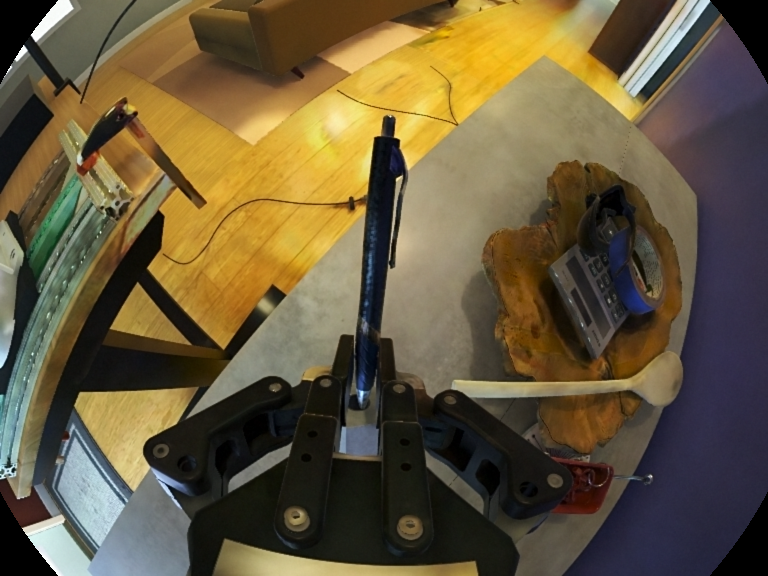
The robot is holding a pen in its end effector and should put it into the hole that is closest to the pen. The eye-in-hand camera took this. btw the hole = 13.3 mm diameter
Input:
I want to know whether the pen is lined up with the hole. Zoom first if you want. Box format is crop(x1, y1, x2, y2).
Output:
crop(320, 350, 420, 450)
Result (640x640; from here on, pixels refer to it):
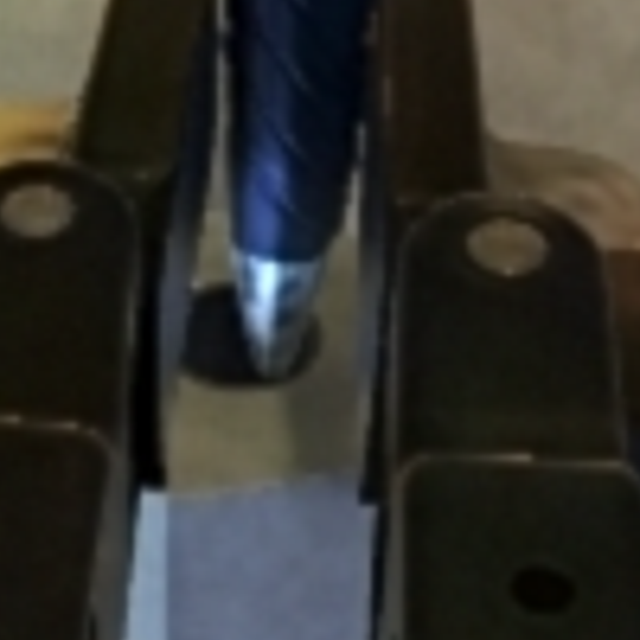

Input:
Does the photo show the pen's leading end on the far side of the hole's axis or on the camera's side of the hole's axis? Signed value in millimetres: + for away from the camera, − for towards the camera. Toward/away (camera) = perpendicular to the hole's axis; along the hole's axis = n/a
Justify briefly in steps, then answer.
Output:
Leading end at (272,366), hole at (238,335)
Gap along the axis ≈ 1.6 mm
Pushed straight in, it lands at (271,379)
Its miss has a component of 42.3 px towards the camera
Scale that way ≈ 7.47 px/mm
Offset = 42.3 / 7.47 = 5.7 mm
Answer: -5.7

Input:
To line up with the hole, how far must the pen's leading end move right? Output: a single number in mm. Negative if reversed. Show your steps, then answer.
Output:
Leading end at (272,366), hole at (238,335)
Gap along the axis ≈ 1.6 mm
Pushed straight in, it lands at (271,379)
Its miss has a component of 35.7 px right
Scale that way ≈ 11.42 px/mm
Offset = 35.7 / 11.42 = 3.1 mm
Answer: -3.1
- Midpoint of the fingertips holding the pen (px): (297,14)
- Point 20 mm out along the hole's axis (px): (246,157)
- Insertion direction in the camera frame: [-0.08, 0.94, 0.33]
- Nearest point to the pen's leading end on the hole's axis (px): (238,322)
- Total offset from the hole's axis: 6.5 mm
